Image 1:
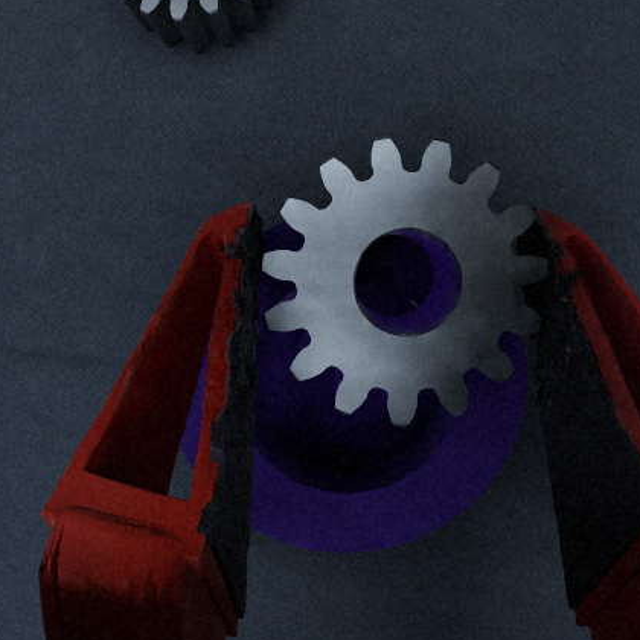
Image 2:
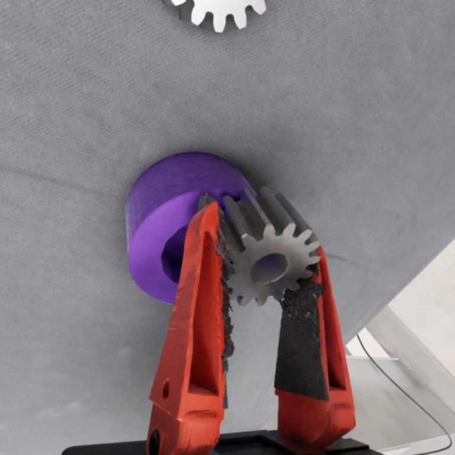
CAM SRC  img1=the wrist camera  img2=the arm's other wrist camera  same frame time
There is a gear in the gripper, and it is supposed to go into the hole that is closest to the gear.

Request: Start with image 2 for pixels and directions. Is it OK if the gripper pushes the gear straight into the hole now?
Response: No. Shift the gear 21.9 mm to the left and 10.4 mm away from the viewer. Then slide it straight in.
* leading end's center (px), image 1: (392, 275)
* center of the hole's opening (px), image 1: (349, 392)
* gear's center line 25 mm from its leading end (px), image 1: (407, 282)
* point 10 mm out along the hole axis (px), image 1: (350, 403)
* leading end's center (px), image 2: (247, 228)
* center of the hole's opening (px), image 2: (207, 255)
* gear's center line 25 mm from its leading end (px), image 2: (269, 268)
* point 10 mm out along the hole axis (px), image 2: (212, 269)
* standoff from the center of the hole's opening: 6.4 mm
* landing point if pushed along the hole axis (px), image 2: (243, 220)
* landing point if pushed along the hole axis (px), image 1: (389, 274)
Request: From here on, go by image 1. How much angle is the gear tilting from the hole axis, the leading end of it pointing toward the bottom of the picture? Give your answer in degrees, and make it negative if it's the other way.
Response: -1
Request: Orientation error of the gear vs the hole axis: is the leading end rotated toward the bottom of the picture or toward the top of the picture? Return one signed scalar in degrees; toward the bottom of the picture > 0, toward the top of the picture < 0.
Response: -1
